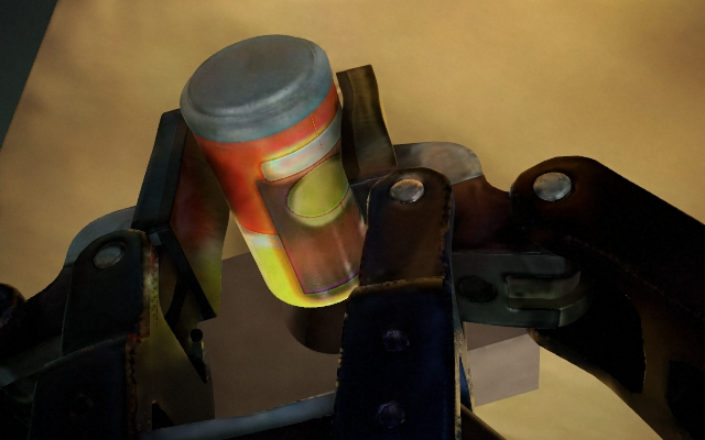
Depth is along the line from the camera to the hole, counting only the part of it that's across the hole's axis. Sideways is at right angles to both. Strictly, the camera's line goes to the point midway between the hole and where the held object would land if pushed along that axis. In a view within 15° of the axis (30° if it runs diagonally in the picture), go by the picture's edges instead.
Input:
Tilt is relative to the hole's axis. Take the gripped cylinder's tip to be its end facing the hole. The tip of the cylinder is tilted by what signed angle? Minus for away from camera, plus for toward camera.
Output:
+11.2°
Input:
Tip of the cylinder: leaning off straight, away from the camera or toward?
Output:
Toward
